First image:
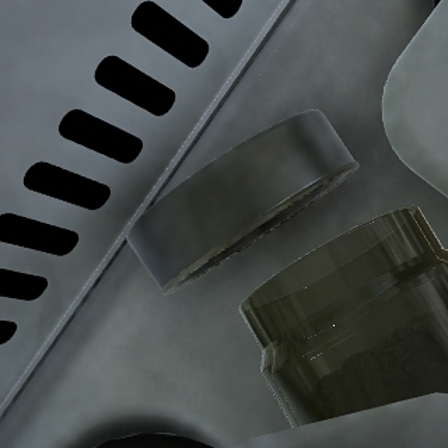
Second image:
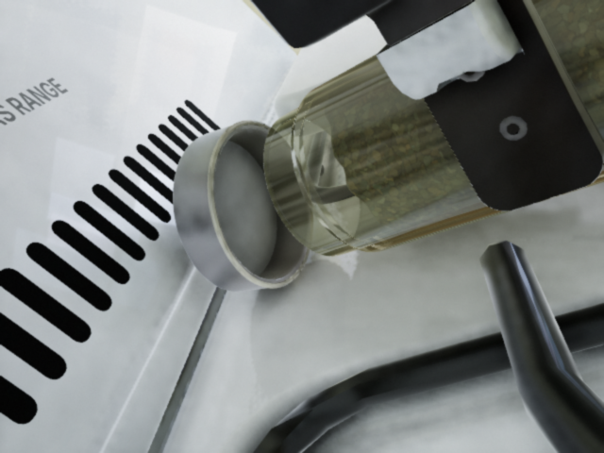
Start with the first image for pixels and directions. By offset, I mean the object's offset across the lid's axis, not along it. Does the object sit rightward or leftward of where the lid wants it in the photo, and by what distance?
Rightward, 7.8 mm

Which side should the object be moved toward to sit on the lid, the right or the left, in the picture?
left

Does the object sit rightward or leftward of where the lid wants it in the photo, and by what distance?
Rightward, 7.8 mm

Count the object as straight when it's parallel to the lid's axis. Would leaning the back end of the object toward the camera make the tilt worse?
Yes

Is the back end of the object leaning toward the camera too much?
Yes

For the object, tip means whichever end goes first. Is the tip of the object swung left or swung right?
It's swung right.

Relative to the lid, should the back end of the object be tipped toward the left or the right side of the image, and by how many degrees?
Toward the right side, 4 degrees
